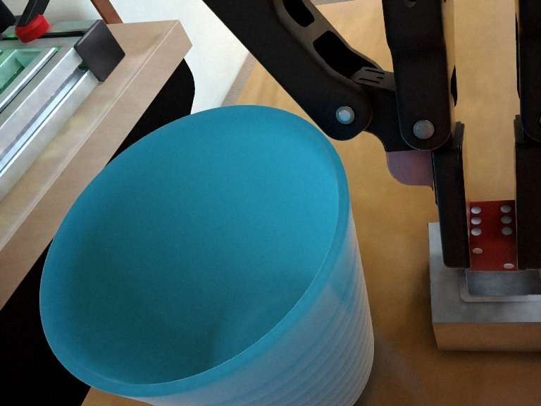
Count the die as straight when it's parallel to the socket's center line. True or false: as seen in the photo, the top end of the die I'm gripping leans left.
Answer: True

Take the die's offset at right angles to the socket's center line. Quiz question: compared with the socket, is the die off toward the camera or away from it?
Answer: Away from it

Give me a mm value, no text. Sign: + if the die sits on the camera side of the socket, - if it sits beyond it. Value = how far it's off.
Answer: -2.0

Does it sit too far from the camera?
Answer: Yes.

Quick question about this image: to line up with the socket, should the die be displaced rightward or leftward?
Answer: It should be displaced rightward.

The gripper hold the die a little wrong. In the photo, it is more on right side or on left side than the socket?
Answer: Left side

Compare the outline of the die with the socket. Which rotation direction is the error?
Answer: Clockwise

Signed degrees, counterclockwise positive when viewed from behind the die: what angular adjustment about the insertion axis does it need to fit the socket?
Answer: +5

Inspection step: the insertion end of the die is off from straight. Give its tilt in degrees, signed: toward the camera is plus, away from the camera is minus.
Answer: 3°

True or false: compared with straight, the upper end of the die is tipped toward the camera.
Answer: False
